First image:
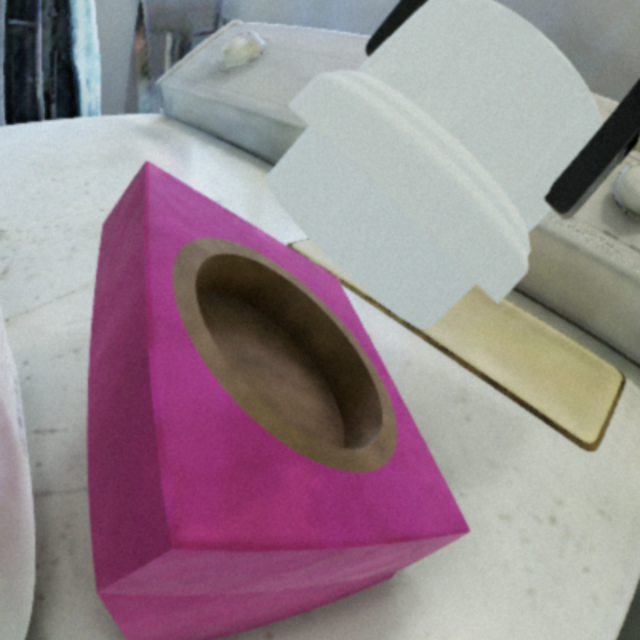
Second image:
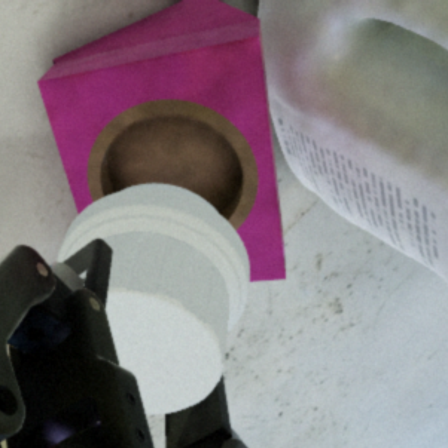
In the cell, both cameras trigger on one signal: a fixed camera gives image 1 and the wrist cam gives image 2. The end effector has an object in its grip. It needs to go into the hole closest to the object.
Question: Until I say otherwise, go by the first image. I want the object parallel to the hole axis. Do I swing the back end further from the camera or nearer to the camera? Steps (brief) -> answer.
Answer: If it were straight, the object would be seen about 79° from end-on
It's seen about 81° from end-on
Its back end leans 81 - 79 = 2° further from the camera, so its leading end points nearer to the camera
Final answer: Nearer
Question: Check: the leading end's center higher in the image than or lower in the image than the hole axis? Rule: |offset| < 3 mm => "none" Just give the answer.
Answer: Higher
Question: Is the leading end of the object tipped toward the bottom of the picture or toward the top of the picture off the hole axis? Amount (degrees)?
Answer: 2° down
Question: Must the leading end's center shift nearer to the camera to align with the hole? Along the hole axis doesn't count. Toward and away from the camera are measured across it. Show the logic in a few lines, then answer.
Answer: The first image: leading end at [351, 248], hole at [298, 342]
The second image: leading end at [158, 244], hole at [169, 182]
Let g be the gap along the axis, d the offset away from the first image's camera, and s the offset downward in the first image
s ≈ -7.8 mm
In the first image it looks 26.9 mm out along the axis: 0.91 g + 0.41 d + 0.02 s = 26.9
In the second image it looks 25.5 mm out along the axis: 0.47 g + 0.84 d - 0.28 s = 25.5
Solving: g = 23.0 mm, d = 14.9 mm
Final answer: Yes
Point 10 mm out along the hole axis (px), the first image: [326, 316]
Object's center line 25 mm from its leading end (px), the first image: [417, 178]
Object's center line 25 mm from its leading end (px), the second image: [149, 282]
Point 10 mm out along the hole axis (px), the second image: [166, 193]
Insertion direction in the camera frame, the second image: [0.23, -0.57, 0.79]
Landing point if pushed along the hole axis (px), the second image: [166, 216]
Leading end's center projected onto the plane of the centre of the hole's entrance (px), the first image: [293, 305]
